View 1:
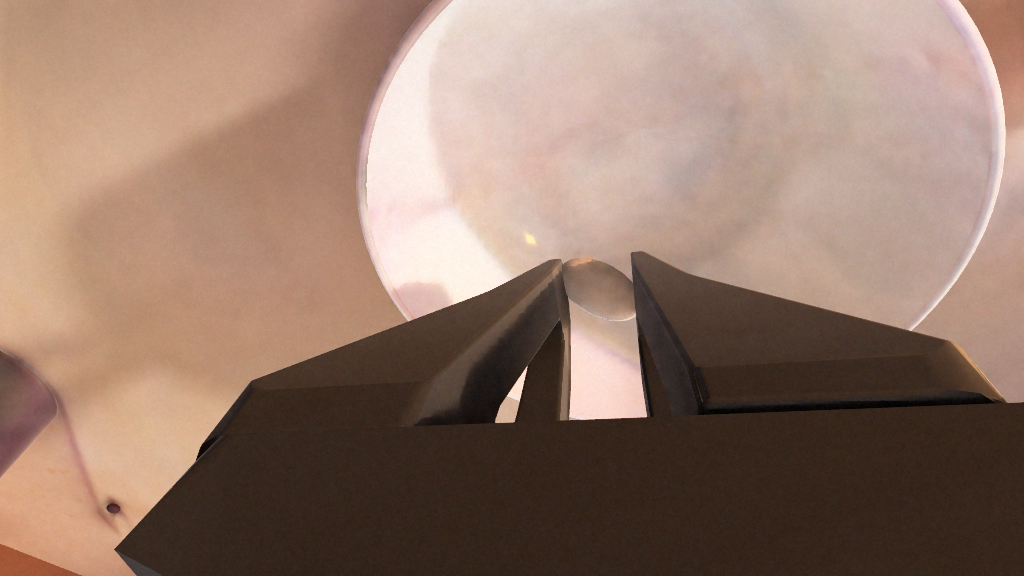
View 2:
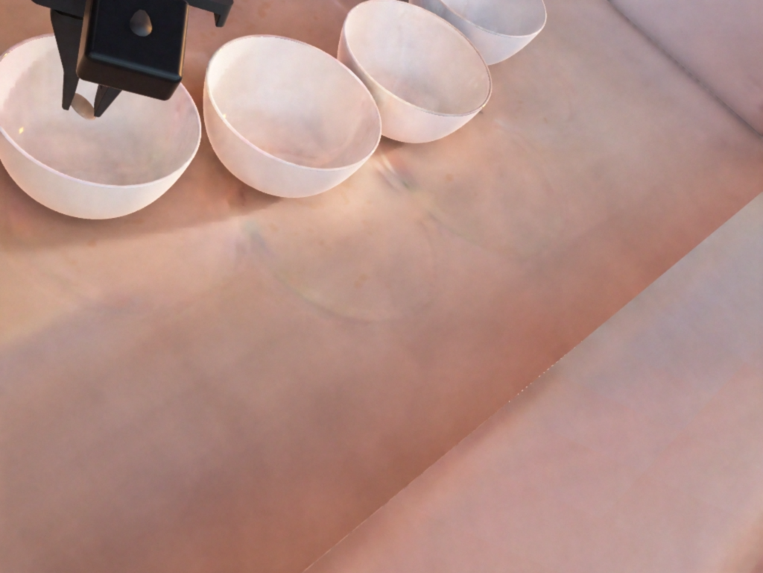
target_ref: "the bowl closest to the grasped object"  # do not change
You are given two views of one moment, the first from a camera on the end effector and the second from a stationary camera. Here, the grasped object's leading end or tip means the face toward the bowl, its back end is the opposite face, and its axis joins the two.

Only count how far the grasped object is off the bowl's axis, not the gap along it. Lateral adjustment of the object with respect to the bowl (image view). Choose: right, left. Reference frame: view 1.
Right
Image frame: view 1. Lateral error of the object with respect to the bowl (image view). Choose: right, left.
Left
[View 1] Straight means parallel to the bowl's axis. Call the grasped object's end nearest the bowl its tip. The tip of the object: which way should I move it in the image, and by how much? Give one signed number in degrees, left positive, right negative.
-7°
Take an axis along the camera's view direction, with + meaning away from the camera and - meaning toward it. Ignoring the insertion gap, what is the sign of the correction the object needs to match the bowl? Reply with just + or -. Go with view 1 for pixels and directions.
-
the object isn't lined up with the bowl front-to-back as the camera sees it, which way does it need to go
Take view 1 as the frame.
forward, toward the camera
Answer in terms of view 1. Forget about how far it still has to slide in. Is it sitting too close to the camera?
No
